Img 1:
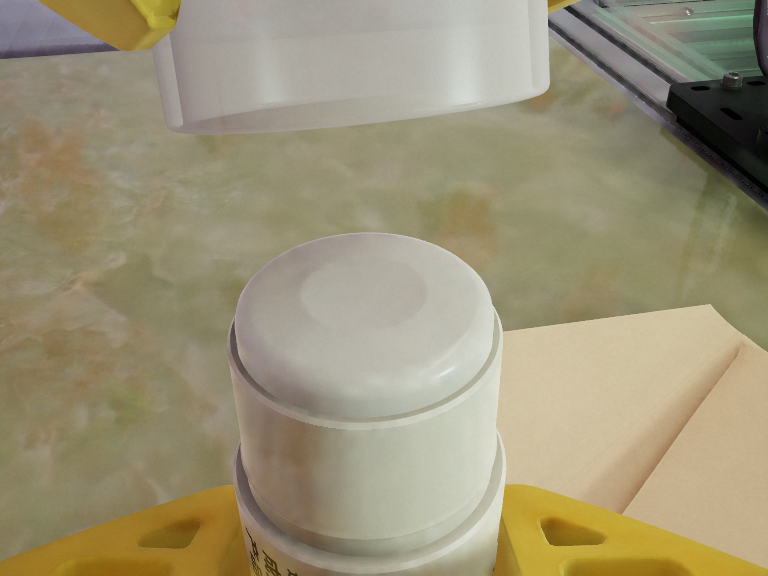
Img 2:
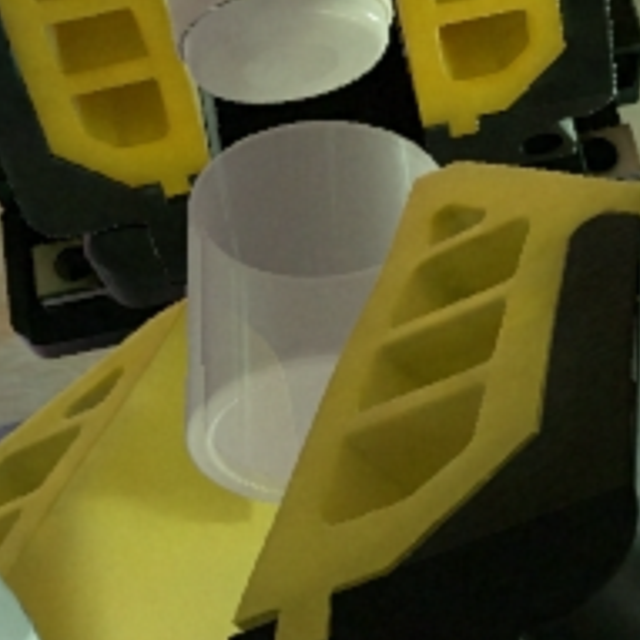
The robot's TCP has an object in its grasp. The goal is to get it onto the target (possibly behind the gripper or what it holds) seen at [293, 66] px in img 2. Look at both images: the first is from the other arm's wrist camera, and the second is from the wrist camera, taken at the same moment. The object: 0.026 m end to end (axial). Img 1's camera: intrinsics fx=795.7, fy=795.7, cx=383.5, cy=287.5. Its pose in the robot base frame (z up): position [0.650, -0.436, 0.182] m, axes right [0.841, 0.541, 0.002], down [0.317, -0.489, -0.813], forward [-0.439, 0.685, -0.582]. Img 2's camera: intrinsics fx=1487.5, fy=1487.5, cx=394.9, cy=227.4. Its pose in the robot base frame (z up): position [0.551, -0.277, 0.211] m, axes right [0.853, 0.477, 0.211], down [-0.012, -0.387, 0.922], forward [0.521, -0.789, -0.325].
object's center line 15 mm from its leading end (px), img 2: x=327, y=333
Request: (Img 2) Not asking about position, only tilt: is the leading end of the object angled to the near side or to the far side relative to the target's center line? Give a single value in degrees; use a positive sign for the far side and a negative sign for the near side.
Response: 18
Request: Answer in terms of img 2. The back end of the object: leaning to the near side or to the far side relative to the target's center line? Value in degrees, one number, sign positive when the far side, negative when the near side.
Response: -18
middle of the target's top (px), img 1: x=365, y=289
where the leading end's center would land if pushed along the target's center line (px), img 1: x=361, y=290
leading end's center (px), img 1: x=358, y=108
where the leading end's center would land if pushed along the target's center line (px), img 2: x=290, y=67
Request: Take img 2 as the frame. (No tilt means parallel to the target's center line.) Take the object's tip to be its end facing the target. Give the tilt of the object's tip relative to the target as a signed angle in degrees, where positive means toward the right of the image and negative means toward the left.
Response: +6°
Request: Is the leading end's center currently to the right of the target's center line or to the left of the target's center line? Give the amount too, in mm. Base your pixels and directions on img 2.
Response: 0 mm
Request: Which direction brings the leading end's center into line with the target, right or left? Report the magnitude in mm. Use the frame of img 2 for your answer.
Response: 0 mm
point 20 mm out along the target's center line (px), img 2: x=332, y=249
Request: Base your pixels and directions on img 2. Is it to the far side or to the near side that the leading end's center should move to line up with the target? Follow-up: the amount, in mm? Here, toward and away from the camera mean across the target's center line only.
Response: 0 mm
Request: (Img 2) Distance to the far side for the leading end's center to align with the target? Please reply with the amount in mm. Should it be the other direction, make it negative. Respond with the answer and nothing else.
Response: 0
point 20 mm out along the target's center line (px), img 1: x=362, y=37
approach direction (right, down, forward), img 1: [0.00, 0.81, 0.58]
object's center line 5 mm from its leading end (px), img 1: x=350, y=31
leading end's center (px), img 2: x=319, y=205
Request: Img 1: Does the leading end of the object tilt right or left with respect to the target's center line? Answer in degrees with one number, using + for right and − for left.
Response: 5
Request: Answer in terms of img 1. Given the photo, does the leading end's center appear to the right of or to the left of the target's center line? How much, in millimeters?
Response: 0 mm
